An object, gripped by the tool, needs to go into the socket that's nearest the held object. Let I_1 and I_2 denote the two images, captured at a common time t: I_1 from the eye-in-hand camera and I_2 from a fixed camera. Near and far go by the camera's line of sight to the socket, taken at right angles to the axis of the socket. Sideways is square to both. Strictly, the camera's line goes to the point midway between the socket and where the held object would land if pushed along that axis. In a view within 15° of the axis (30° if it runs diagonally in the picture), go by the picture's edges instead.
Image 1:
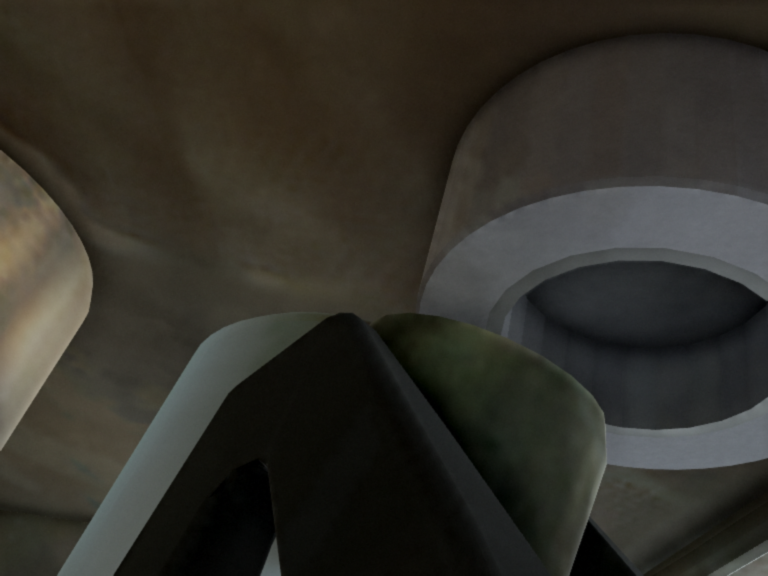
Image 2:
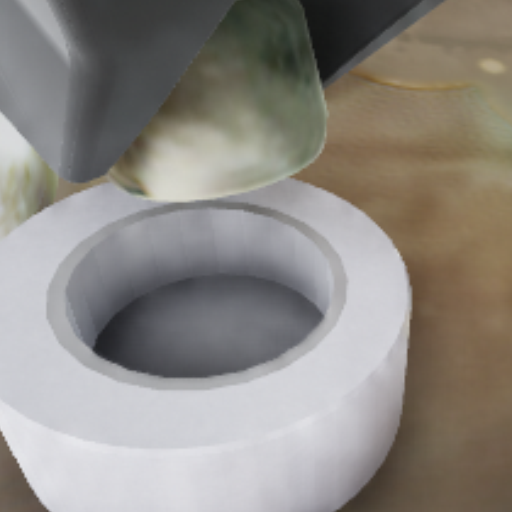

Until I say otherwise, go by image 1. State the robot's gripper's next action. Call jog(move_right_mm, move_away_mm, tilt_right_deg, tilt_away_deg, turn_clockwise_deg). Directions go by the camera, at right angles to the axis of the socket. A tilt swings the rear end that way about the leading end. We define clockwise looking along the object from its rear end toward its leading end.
jog(13.4, 2.0, 13, -11, 0)
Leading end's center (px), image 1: (480, 383)
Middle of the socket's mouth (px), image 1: (639, 354)
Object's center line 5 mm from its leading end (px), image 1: (459, 434)
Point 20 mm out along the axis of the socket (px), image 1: (631, 567)
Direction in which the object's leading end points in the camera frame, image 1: [0.41, -0.81, 0.41]
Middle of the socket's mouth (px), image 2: (206, 284)
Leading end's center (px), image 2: (222, 155)
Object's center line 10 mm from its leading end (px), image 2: (191, 63)
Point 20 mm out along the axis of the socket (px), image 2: (177, 116)
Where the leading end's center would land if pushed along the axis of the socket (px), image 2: (228, 203)
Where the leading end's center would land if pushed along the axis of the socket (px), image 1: (491, 324)
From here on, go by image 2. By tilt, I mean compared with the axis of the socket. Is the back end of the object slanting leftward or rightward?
It slants leftward.
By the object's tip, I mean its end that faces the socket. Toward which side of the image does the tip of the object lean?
Right
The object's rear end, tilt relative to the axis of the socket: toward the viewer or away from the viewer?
Away
